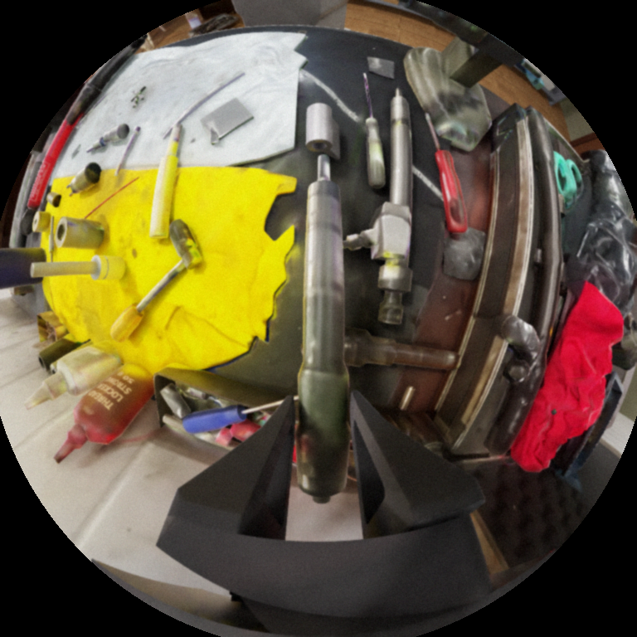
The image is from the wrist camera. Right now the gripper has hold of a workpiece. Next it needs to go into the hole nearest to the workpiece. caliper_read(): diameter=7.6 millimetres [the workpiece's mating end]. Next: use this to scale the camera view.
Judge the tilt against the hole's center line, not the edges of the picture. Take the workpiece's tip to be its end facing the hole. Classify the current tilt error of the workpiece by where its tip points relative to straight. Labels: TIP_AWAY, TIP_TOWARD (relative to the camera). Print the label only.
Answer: TIP_AWAY

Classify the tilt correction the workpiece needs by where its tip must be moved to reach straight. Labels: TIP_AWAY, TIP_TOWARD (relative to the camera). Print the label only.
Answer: TIP_TOWARD

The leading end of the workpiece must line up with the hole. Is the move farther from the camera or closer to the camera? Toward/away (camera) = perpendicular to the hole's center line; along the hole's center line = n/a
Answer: farther

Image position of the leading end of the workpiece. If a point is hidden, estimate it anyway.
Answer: [323, 157]

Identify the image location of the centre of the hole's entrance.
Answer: [319, 146]

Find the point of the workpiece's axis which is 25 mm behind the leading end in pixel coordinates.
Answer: [323, 185]

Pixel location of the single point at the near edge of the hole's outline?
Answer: [319, 142]

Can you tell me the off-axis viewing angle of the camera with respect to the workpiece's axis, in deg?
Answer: 45

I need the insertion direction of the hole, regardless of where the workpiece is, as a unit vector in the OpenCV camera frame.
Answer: [0.00, -0.98, -0.19]

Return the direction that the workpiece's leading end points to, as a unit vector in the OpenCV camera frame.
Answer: [0.00, -1.00, 0.08]

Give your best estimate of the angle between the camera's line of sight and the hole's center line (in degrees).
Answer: 58

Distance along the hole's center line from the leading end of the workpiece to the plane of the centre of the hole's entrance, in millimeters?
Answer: 17.7 mm

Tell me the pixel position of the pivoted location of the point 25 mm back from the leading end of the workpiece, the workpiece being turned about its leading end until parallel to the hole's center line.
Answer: [323, 190]

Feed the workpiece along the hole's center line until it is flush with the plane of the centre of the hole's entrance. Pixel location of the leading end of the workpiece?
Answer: [323, 136]

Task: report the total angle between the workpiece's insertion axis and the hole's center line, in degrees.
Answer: 16
